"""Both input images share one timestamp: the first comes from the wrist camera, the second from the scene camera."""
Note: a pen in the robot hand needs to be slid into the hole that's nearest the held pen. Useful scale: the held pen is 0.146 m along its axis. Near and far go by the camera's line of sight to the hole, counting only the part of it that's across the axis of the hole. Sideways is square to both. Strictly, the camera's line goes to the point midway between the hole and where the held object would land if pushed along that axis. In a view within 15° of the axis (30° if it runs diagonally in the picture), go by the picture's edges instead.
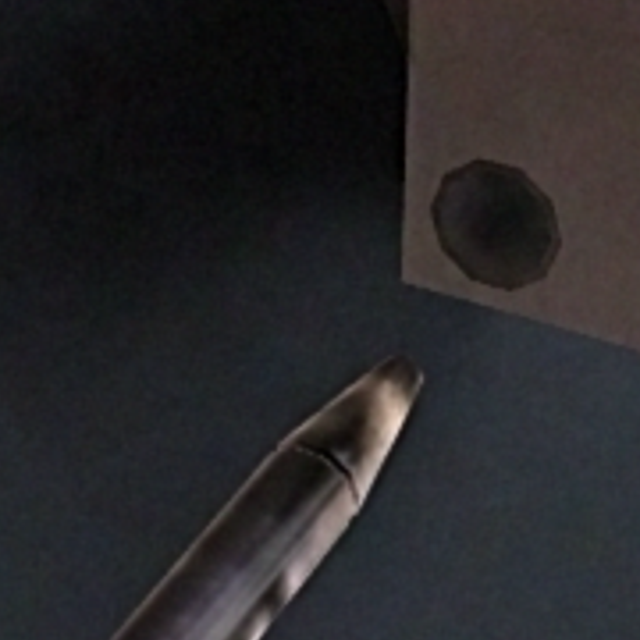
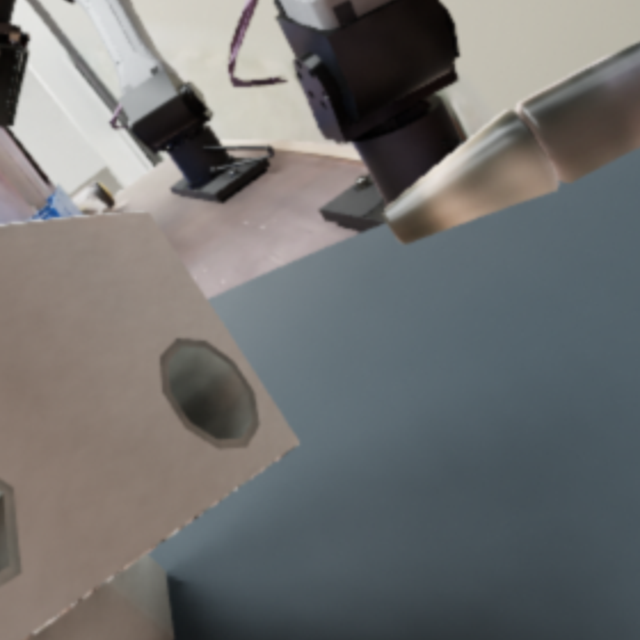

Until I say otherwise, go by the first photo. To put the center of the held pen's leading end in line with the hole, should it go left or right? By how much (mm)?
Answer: 3.4 mm left
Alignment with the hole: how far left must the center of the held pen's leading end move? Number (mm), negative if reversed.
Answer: 3.4
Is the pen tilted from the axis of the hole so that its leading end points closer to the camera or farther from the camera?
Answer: closer
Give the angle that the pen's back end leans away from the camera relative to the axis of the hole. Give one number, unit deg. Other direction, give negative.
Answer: 10
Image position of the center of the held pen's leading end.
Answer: (406, 369)
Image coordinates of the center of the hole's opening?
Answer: (495, 225)
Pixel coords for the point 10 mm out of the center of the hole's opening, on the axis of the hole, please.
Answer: (460, 262)
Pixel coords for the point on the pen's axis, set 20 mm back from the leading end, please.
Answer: (301, 498)
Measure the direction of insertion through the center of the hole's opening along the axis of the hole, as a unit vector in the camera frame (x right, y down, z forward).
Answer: [0.58, -0.55, 0.61]
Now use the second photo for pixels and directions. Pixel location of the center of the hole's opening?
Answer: (211, 392)
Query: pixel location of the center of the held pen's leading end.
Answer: (392, 228)
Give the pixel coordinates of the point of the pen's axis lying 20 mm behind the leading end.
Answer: (555, 136)
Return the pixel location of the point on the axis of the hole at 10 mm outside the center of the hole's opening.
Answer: (266, 350)
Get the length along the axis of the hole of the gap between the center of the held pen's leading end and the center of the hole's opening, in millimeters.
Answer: 30.0
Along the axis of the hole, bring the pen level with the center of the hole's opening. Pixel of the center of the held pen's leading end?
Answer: (207, 369)
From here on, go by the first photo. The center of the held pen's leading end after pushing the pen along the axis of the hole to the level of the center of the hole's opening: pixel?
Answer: (517, 245)
